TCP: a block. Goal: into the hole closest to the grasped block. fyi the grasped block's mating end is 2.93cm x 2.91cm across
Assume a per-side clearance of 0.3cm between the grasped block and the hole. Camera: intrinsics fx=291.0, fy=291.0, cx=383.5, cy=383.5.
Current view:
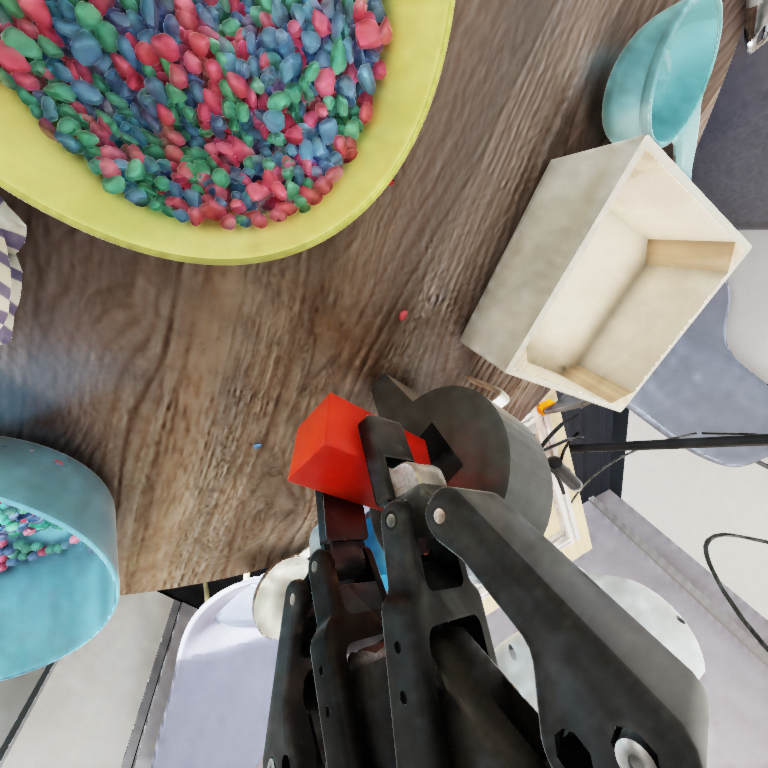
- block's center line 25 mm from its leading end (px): [373, 461]
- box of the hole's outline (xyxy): [394, 421, 463, 517]
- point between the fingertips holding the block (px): [356, 443]
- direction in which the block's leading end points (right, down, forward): [0.77, 0.45, 0.46]
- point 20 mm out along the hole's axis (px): [395, 453]
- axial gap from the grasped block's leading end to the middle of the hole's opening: 2.2 mm
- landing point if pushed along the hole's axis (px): [414, 478]
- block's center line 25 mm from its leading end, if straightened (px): [373, 461]
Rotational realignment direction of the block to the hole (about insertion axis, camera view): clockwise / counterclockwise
counterclockwise
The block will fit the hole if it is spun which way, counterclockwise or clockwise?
counterclockwise
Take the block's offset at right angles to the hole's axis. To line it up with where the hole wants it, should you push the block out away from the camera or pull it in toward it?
Pull in
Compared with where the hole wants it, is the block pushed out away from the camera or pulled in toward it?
Pushed out
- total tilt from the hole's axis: 1°
